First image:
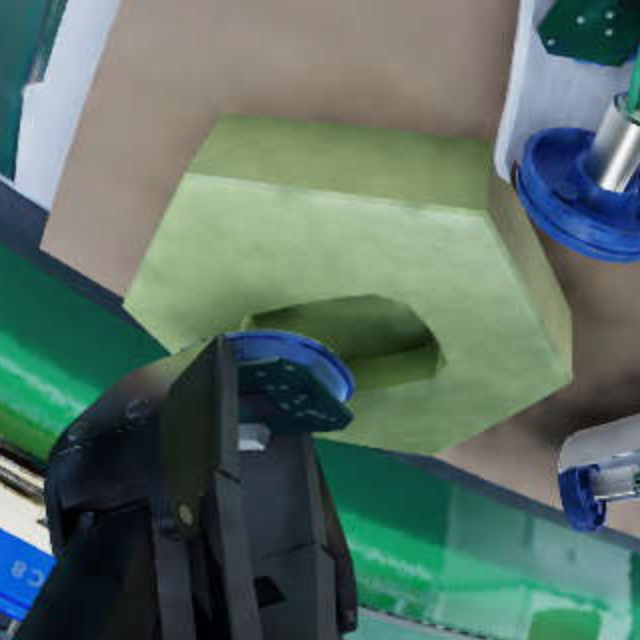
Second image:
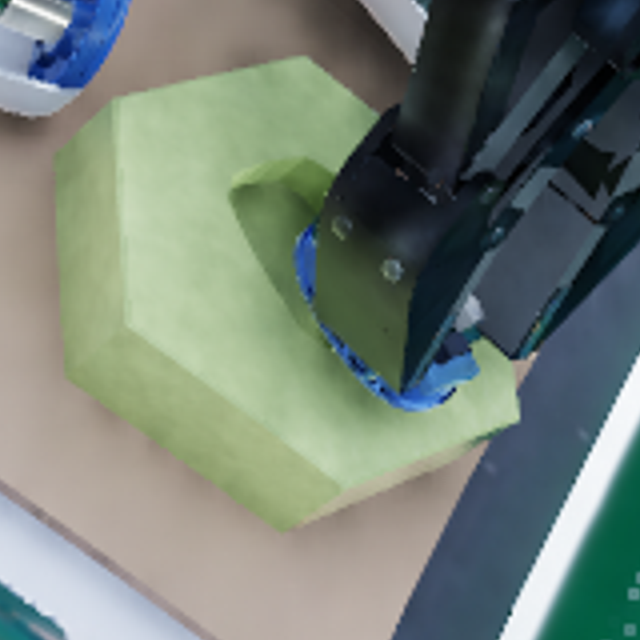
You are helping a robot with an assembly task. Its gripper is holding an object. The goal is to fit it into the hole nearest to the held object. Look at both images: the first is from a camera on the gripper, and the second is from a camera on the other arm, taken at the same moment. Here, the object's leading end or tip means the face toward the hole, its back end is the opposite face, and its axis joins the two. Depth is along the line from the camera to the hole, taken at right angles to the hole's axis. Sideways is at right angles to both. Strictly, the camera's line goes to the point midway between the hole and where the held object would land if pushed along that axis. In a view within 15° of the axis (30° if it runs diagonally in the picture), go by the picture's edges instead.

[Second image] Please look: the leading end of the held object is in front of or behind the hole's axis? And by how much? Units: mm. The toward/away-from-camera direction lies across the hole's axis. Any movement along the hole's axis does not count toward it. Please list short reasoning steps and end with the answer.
The second image: leading end at (370, 320), hole at (325, 258)
The first image: leading end at (262, 367), hole at (334, 350)
Let g be the gap along the axis, d the offset away from the second image's camera, and s the offset to the right in the second image
s ≈ 16.7 mm
In the second image it looks -1.2 mm out along the axis: 0.77 g + 0.64 d - 0.01 s = -1.2
In the first image it looks -15.8 mm across the axis (right is positive): 0.8 d - 0.6 s = -15.8
Solving: g = 4.7 mm, d = -7.2 mm
So: in front, 7.2 mm

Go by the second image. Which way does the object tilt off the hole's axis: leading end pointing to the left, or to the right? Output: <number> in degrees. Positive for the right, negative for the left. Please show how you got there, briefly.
Leading end at (370, 320)
10 mm back along its center line: (402, 297)
If it were straight, that would be at (402, 297)
The difference has a component of 0.5 px to the left
At about 4.73 px/mm, that's 0.5 / 4.73 = 0.1 mm
Its back end leans asin(0.1 / 10) = 1° that way, so its leading end points to the right
So: +1

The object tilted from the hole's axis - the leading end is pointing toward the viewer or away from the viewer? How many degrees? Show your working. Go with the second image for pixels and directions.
If it were straight, the object would be seen about 50° from end-on
It's seen about 50° from end-on
Its back end leans 50 - 50 = 0°
So: 0 degrees
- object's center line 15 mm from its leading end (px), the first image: (243, 418)
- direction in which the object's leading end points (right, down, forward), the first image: [0.25, -0.61, 0.75]
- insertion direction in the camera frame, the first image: [0.25, -0.63, 0.74]
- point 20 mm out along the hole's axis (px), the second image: (388, 211)
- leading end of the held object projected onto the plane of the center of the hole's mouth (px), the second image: (355, 331)
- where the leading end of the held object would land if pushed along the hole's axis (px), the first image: (267, 352)
